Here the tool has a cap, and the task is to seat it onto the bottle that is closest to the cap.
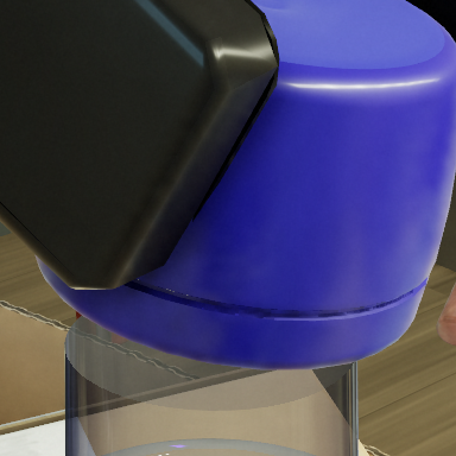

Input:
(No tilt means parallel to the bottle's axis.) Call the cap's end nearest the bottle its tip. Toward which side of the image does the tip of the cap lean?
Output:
Left
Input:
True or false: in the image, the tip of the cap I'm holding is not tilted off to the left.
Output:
False
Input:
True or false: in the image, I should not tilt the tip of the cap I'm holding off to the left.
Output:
True
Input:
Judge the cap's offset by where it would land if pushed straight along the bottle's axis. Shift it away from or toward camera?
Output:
Away
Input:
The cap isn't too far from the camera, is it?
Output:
No, it isn't.
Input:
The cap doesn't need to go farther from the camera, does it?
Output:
Yes, it does.
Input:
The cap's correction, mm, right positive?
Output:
-1.3 mm
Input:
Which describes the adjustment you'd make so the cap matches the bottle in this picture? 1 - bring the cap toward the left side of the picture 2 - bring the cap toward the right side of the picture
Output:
1
